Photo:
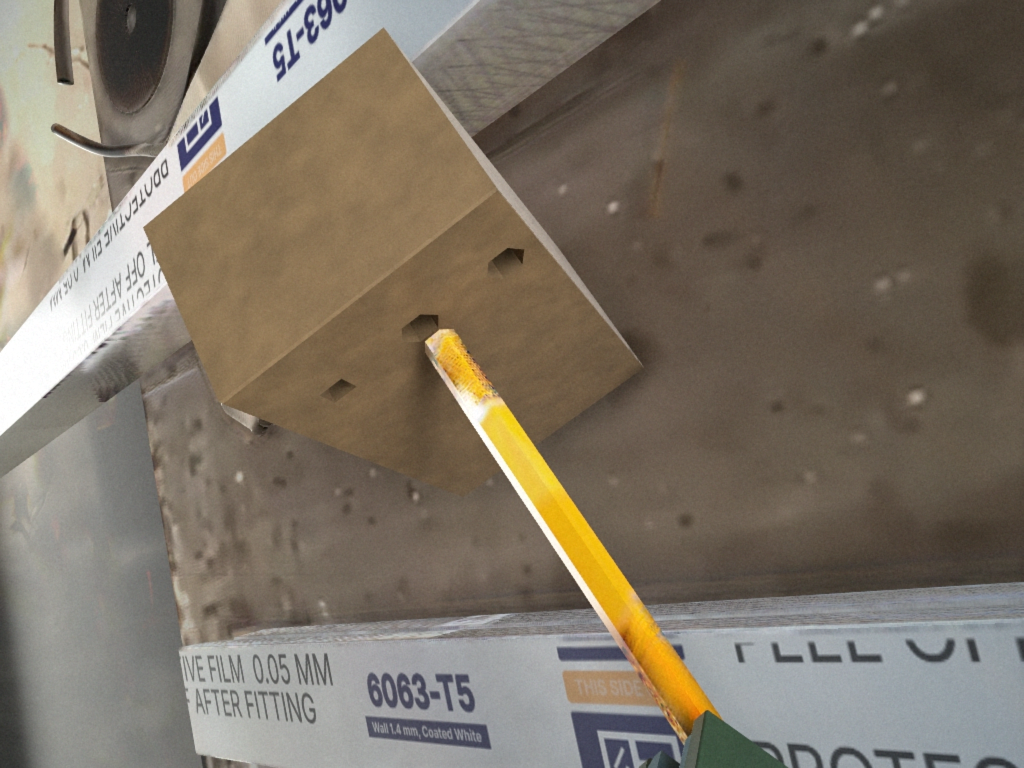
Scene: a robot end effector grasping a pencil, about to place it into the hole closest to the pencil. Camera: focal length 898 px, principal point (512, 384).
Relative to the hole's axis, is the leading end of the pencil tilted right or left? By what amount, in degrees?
left, 3°

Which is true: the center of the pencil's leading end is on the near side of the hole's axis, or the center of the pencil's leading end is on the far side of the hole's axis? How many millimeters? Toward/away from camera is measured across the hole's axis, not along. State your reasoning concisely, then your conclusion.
Leading end at (439, 340), hole at (420, 328)
Gap along the axis ≈ 3.4 mm
Pushed straight in, it lands at (432, 329)
Its miss has a component of 7.1 px to the far side
Scale that way ≈ 2.4 px/mm
Offset = 7.1 / 2.4 = 3.0 mm
Final answer: far side, 3.0 mm

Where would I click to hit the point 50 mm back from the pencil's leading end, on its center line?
(562, 524)

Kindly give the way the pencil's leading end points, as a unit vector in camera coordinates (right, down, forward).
[-0.51, -0.73, 0.44]

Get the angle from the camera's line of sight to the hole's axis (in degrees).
58°

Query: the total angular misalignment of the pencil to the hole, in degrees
3°
